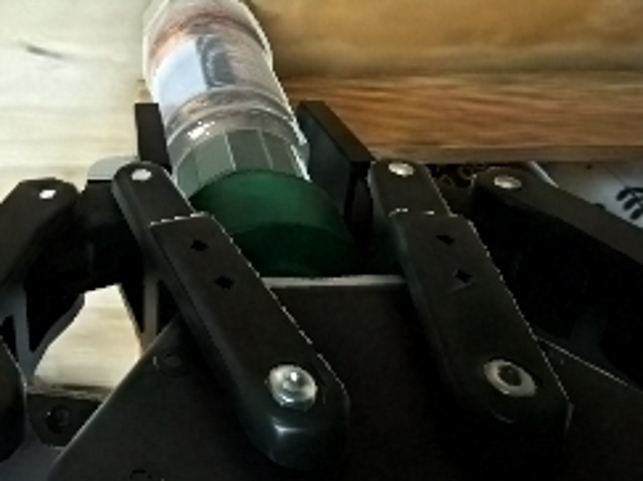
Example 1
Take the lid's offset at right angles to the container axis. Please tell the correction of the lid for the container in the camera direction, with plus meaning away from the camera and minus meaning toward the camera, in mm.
+2 mm
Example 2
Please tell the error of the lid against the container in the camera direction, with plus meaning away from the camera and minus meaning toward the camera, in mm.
-2 mm
